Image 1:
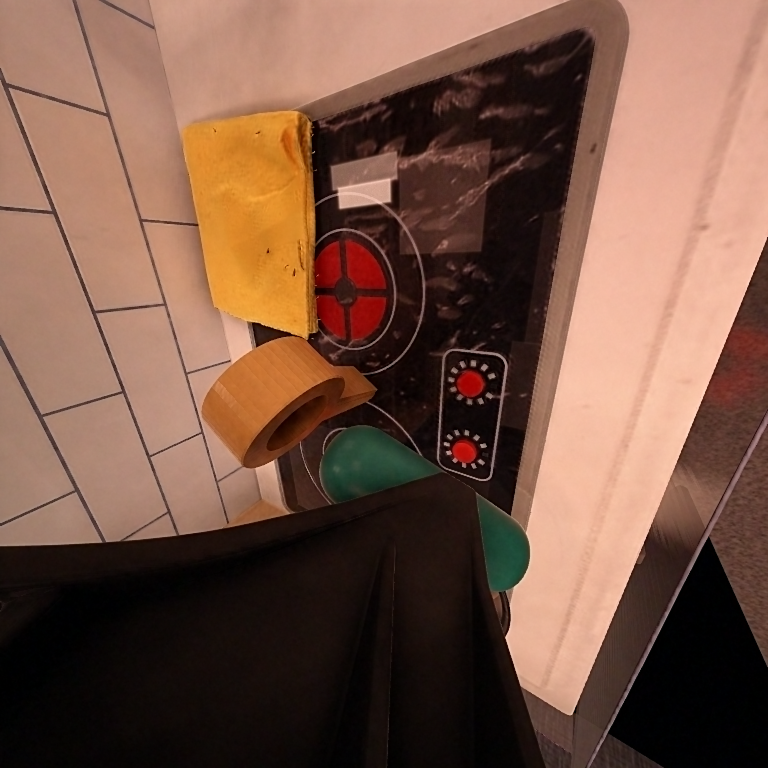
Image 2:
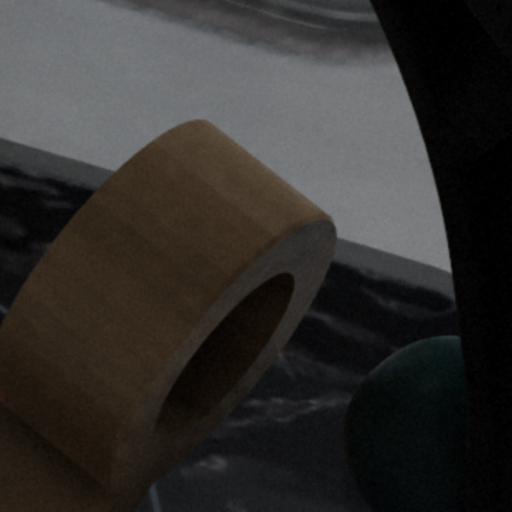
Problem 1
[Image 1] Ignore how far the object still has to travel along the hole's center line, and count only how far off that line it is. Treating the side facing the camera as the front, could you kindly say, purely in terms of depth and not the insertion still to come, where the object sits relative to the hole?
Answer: In front of it
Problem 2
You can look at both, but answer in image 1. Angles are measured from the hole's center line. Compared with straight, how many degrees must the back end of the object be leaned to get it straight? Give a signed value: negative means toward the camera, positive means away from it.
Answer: -11°
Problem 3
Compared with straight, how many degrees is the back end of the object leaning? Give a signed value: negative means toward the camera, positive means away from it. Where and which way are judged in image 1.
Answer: +11°
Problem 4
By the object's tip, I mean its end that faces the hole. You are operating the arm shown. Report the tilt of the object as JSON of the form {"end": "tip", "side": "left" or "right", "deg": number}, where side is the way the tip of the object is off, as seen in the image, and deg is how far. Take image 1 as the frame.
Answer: {"end": "tip", "side": "left", "deg": 14}
